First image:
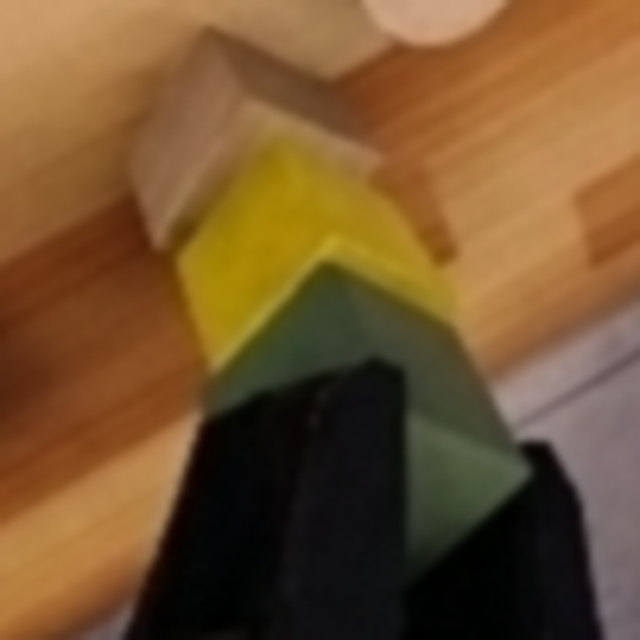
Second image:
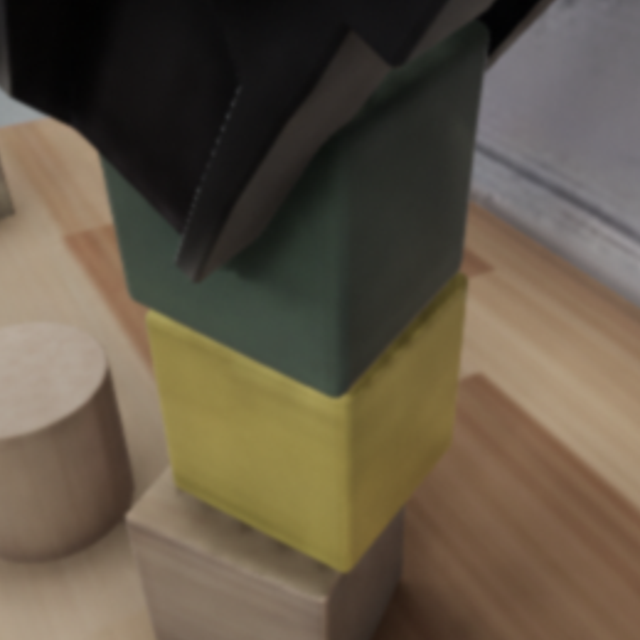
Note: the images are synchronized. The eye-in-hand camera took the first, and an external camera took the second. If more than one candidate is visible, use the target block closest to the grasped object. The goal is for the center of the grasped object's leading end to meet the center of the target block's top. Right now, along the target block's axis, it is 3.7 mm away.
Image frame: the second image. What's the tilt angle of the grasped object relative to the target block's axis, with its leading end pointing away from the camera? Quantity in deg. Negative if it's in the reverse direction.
5

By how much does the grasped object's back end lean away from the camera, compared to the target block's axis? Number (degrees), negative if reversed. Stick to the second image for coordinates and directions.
-5
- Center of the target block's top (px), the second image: (311, 291)
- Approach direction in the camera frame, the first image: [-0.39, -0.55, 0.74]
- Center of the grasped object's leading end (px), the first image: (329, 359)

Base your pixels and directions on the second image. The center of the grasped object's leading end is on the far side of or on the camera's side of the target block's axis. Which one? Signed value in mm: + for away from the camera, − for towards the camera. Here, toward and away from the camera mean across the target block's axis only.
-3.6

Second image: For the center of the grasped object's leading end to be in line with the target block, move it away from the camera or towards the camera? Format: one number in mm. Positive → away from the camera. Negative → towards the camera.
3.6
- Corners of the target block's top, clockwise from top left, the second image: (138, 312), (284, 212), (472, 271), (347, 400)
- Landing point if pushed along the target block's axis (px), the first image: (320, 341)
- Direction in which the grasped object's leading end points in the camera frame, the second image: [-0.02, 0.75, 0.67]
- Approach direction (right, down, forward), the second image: [0.01, 0.80, 0.61]
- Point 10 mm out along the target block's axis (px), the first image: (368, 390)
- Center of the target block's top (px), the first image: (343, 343)
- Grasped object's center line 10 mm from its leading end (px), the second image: (298, 204)

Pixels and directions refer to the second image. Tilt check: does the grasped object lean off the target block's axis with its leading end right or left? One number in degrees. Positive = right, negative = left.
-1

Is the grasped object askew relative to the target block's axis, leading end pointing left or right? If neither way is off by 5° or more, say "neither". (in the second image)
neither
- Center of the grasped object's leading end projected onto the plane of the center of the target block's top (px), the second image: (301, 309)
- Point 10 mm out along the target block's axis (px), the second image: (308, 215)

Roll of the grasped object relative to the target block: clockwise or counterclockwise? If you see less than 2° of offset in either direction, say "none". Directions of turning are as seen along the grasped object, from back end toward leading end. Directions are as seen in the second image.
none
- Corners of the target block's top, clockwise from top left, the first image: (335, 236), (465, 305), (350, 434), (210, 385)
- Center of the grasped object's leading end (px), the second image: (300, 281)

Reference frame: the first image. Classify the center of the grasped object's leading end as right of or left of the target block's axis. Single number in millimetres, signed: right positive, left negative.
-2.8

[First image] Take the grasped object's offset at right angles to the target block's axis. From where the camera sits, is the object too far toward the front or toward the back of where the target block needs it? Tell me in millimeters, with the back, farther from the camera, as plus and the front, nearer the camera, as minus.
-2.6 mm

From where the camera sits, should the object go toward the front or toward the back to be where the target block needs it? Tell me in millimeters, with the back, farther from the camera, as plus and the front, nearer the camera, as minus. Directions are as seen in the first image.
+2.6 mm
